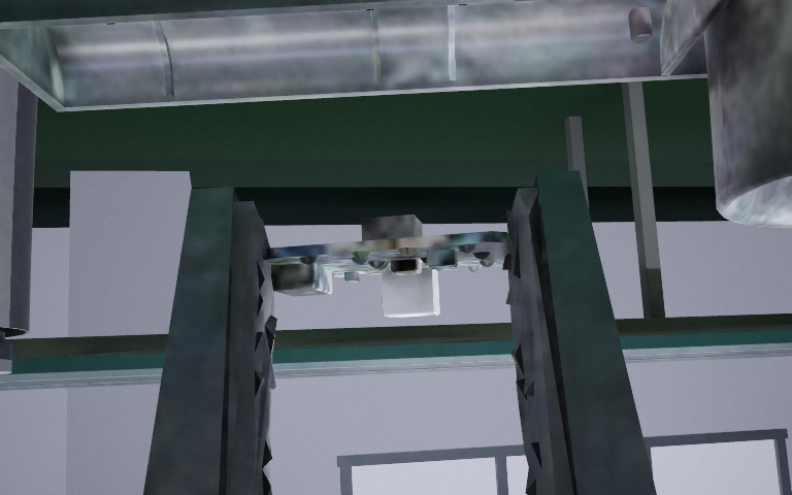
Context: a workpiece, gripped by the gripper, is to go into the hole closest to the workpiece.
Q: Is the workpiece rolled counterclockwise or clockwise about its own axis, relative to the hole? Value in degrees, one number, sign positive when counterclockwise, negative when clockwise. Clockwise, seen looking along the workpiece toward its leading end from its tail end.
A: 10

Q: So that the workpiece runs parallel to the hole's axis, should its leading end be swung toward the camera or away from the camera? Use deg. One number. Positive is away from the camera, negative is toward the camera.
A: 1

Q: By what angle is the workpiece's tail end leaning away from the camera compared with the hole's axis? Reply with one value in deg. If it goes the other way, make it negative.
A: 1

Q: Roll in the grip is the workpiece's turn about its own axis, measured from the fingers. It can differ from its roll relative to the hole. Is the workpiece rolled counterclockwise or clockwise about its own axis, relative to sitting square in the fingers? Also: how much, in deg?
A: counterclockwise, 10 degrees

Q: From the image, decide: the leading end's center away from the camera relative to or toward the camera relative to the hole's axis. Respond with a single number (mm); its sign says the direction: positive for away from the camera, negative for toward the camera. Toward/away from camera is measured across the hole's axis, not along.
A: -11.2

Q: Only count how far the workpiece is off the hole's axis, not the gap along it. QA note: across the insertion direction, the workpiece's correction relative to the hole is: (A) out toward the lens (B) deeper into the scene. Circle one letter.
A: B

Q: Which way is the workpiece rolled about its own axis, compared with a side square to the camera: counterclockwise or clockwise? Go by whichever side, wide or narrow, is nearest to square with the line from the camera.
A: counterclockwise

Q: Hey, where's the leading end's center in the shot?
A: [392, 221]

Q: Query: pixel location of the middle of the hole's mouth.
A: [356, 55]

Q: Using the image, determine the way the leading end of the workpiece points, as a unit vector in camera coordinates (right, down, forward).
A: [-0.05, -0.99, 0.15]

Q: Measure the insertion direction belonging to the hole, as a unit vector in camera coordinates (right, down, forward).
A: [-0.05, -0.98, 0.17]

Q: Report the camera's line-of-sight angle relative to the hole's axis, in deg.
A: 68 degrees

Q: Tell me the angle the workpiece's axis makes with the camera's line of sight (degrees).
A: 80 degrees

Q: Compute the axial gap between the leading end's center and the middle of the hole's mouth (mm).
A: 24.5 mm

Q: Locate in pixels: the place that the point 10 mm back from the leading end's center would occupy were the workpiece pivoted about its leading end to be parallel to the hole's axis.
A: [396, 308]

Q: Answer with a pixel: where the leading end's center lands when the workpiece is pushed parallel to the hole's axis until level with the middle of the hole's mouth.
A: [382, 18]

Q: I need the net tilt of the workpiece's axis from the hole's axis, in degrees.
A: 1 degree
